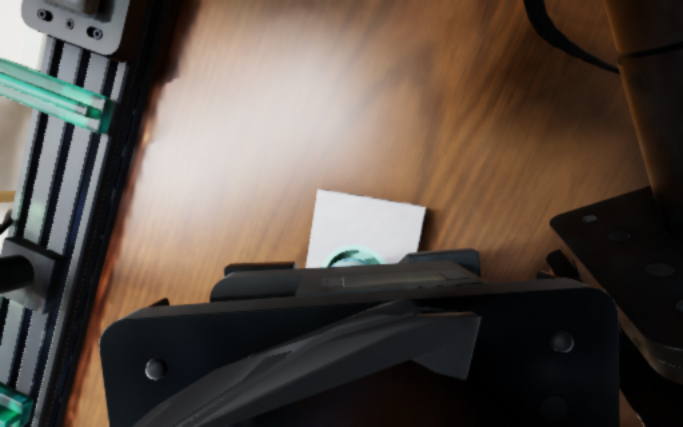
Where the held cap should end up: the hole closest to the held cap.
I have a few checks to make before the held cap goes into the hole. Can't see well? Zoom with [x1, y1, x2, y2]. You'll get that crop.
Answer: [280, 210, 420, 350]
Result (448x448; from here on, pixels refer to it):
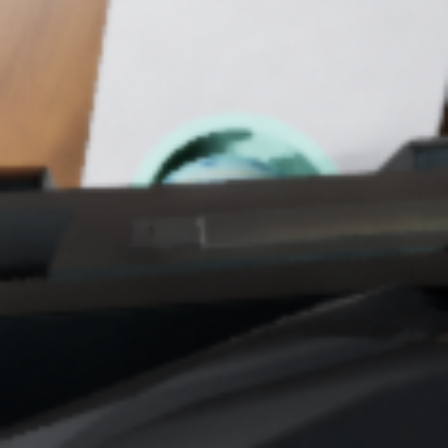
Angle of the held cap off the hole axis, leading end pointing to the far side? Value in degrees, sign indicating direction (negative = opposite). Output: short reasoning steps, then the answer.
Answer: Leading end at [229, 242]
10 mm back along its center line: [230, 263]
If it were straight, that would be at [224, 263]
The difference has a component of 1.4 px to the near side
At about 5.53 px/mm, that's 1.4 / 5.53 = 0.3 mm
Its back end leans asin(0.3 / 10) = 2° that way, so its leading end points to the far side
Answer: +2
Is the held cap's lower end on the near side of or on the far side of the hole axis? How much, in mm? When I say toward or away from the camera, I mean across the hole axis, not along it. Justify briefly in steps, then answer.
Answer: Leading end at [229, 242], hole at [238, 225]
Gap along the axis ≈ 4.1 mm
Pushed straight in, it lands at [231, 235]
Its miss has a component of 11.3 px to the far side
Scale that way ≈ 5.08 px/mm
Offset = 11.3 / 5.08 = 2.2 mm
Answer: 2.2 mm to the far side
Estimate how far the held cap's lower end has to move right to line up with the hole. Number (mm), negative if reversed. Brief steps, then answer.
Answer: Leading end at [229, 242], hole at [238, 225]
Gap along the axis ≈ 4.1 mm
Pushed straight in, it lands at [231, 235]
Its miss has a component of 5.1 px left
Scale that way ≈ 5.3 px/mm
Offset = 5.1 / 5.3 = 1.0 mm
Answer: +1.0
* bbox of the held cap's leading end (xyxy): [138, 153, 321, 330]
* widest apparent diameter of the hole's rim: 197 px
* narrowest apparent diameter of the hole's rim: 187 px
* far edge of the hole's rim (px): [218, 316]
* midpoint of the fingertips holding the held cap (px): [227, 251]
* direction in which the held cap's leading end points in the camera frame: [0.01, -0.10, 1.00]
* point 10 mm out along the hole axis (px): [234, 244]
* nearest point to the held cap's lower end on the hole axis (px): [236, 232]
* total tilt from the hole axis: 6 degrees
